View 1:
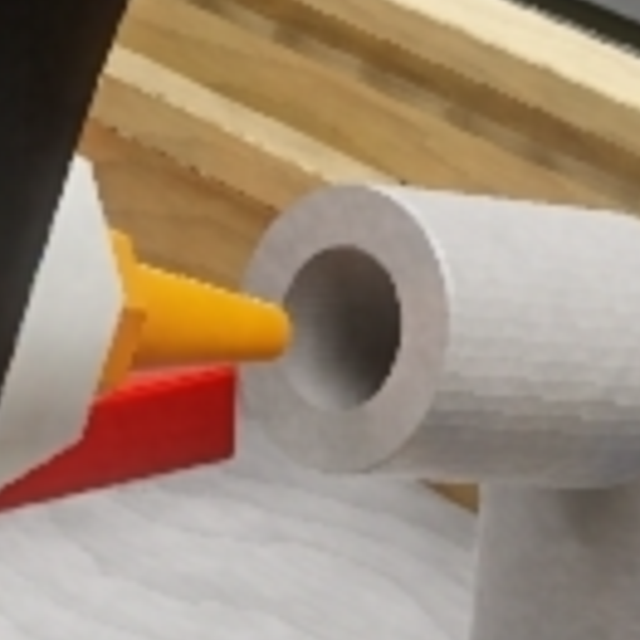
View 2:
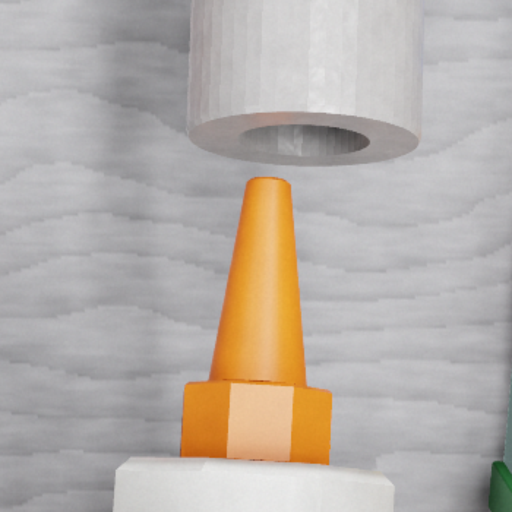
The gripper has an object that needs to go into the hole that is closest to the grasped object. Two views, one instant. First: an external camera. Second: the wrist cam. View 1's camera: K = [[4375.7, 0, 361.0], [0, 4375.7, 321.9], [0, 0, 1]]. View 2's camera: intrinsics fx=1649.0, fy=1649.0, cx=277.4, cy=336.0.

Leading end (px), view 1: (272, 334)
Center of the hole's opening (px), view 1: (339, 328)
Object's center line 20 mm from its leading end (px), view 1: (68, 313)
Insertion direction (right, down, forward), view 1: [0.67, 0.06, 0.74]
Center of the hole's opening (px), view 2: (303, 140)
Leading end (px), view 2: (268, 180)
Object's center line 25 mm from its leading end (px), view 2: (253, 455)
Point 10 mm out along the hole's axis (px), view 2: (300, 250)
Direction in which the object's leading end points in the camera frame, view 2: [0.05, -0.99, 0.13]
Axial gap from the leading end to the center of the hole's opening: 3 mm
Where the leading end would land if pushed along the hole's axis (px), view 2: (269, 143)
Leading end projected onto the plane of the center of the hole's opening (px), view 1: (304, 336)

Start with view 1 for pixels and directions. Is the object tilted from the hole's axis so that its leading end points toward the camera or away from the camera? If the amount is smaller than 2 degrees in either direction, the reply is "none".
none

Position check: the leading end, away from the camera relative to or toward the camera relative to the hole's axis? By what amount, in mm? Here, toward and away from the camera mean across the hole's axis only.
Away, 3 mm

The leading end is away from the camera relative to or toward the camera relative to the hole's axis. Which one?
Away

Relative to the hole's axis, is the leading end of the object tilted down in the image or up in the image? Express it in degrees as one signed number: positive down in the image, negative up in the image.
1

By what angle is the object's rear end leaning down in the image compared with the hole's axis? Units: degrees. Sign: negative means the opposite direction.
-1

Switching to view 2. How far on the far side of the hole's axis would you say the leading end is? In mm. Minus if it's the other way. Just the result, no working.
1
